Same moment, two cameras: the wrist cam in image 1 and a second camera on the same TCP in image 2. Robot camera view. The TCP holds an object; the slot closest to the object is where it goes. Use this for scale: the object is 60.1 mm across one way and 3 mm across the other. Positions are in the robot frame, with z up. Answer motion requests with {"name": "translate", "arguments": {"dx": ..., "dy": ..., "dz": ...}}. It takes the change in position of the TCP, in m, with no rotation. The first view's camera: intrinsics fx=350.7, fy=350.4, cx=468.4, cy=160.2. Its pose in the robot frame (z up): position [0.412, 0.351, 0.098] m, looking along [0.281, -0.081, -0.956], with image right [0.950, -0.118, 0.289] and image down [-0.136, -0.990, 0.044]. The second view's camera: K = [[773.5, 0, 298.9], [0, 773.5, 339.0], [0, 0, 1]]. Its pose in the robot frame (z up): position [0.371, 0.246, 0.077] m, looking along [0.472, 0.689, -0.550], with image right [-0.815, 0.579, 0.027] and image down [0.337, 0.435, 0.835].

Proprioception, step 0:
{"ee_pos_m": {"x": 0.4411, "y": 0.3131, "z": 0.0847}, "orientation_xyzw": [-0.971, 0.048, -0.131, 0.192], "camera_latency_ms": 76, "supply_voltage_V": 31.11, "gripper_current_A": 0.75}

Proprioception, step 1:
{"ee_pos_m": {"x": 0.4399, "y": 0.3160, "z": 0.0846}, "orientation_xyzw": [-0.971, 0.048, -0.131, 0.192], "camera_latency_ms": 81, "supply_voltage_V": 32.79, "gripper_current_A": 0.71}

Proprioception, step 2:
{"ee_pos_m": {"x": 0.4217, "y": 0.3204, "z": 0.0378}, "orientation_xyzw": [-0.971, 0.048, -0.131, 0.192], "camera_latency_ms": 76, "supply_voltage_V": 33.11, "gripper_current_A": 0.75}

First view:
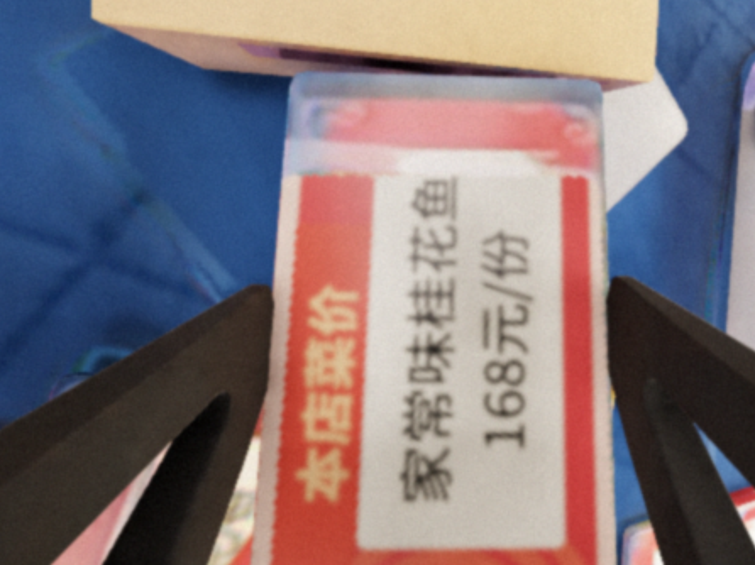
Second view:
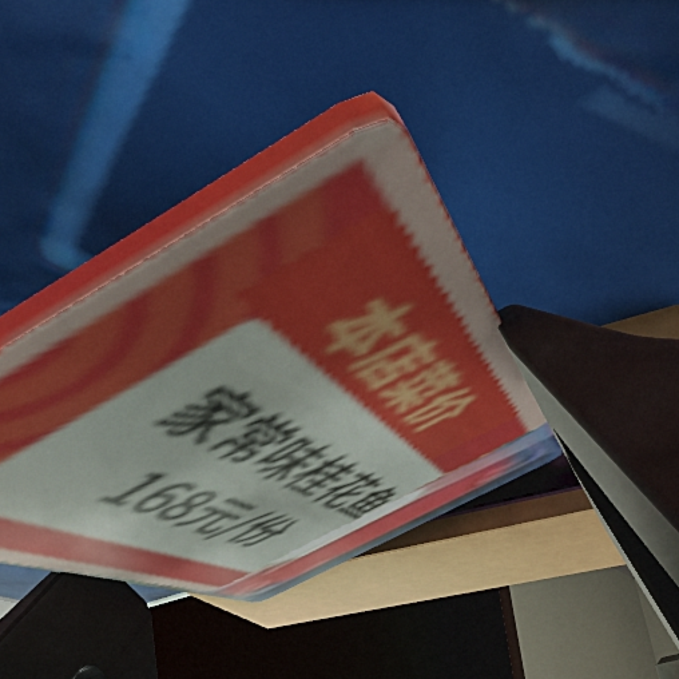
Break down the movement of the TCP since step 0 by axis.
{"x": -0.0194, "y": 0.0073, "z": -0.0469}
